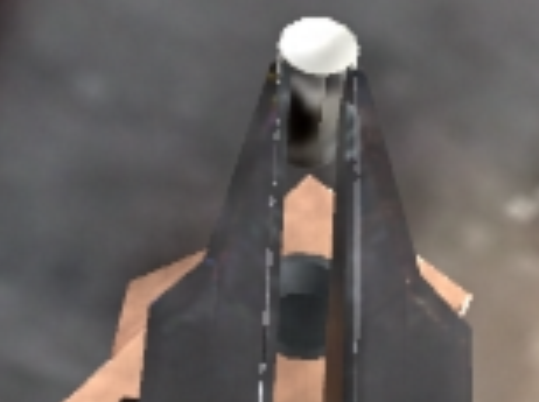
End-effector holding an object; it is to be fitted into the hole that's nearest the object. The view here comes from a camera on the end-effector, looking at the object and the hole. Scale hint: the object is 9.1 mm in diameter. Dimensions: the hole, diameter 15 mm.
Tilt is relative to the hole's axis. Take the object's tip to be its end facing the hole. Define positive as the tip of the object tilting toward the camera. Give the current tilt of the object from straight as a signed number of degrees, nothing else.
3

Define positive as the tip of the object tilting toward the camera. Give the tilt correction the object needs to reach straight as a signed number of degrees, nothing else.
-3

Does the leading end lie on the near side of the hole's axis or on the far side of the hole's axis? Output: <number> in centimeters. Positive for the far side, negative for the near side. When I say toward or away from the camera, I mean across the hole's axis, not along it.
0.7

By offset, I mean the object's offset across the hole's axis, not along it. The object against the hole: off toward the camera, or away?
away

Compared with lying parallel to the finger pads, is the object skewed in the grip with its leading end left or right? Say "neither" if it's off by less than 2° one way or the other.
neither

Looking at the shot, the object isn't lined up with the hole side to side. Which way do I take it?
Right

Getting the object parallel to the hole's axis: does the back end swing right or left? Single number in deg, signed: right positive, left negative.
-1

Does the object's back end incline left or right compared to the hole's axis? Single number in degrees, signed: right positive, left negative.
1

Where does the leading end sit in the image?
(306, 140)

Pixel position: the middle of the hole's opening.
(304, 305)

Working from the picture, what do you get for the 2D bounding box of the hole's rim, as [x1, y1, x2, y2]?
[255, 262, 352, 349]

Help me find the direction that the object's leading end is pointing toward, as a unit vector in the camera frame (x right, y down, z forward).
[-0.05, 0.63, 0.78]

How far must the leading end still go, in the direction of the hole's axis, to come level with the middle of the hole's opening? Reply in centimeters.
3.3 cm

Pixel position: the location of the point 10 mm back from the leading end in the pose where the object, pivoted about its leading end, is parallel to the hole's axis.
(311, 92)

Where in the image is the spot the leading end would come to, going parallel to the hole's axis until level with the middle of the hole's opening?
(293, 263)
